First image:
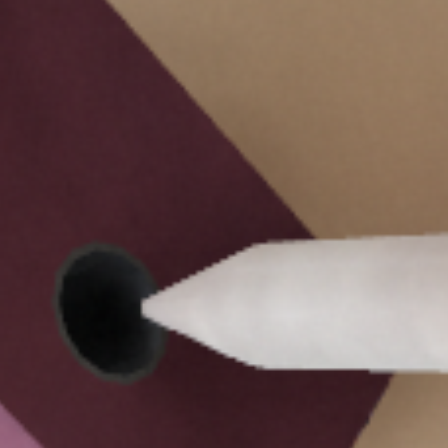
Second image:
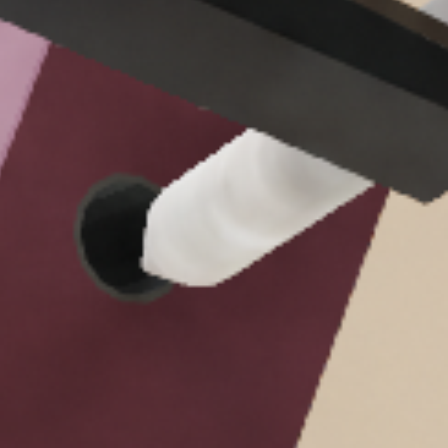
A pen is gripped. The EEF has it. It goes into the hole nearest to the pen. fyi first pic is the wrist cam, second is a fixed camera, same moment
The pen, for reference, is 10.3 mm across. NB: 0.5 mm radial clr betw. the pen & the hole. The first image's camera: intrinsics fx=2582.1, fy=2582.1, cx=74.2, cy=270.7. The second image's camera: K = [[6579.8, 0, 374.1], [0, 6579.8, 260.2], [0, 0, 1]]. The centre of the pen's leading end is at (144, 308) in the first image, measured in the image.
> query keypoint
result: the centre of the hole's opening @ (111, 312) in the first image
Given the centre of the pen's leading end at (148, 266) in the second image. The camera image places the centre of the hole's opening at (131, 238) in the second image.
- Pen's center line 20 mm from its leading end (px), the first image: (289, 305)
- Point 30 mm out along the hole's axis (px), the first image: (348, 212)
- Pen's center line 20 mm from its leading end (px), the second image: (206, 226)
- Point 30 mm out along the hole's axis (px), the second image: (297, 175)
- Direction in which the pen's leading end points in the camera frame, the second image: [-0.30, 0.19, 0.93]
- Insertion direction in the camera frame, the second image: [-0.54, 0.19, 0.82]
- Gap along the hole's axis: 1 mm
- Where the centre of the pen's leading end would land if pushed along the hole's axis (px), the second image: (144, 268)
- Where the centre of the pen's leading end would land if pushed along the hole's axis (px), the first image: (138, 310)

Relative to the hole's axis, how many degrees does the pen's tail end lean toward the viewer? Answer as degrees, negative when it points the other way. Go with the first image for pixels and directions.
9.0

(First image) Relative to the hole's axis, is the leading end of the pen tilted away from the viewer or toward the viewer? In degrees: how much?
9.0° away

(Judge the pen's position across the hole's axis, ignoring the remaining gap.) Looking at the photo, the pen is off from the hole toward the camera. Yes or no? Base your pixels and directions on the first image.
No

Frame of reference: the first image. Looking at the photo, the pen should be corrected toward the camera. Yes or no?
Yes

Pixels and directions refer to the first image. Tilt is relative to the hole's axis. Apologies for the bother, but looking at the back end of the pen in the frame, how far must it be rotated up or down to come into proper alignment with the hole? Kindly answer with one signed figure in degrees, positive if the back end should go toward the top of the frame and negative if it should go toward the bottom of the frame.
+12.4°

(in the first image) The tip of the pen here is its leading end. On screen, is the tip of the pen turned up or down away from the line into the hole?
up

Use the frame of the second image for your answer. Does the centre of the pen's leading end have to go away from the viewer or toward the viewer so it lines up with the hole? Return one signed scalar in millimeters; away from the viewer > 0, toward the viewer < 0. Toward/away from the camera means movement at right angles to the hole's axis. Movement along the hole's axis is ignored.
0

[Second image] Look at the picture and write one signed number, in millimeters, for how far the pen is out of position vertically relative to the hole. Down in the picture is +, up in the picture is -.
+3 mm

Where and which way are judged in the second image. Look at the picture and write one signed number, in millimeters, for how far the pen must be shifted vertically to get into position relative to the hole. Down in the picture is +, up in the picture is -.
-3 mm
